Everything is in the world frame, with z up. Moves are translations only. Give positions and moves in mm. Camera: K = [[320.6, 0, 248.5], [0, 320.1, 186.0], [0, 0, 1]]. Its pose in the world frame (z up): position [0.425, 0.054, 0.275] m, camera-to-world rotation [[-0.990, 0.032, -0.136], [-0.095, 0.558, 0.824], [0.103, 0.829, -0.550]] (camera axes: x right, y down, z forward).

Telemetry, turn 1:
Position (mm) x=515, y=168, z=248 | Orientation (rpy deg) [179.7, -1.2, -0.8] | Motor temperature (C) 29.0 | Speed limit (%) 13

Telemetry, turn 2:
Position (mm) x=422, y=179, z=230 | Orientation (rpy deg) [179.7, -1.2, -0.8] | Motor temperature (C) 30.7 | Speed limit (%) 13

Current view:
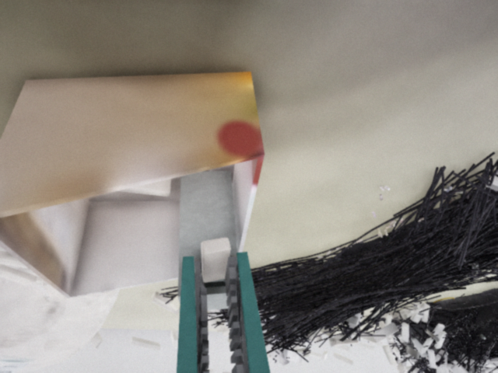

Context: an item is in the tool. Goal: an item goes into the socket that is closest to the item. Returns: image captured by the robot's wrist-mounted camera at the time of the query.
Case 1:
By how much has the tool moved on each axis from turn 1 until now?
x=-93, y=11, z=-18

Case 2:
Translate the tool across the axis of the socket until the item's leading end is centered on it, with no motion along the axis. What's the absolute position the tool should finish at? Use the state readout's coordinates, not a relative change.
x=422, y=179, z=232

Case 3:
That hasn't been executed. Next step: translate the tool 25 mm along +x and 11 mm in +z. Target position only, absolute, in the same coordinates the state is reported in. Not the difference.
x=447, y=179, z=241

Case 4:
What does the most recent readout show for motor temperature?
30.7 C
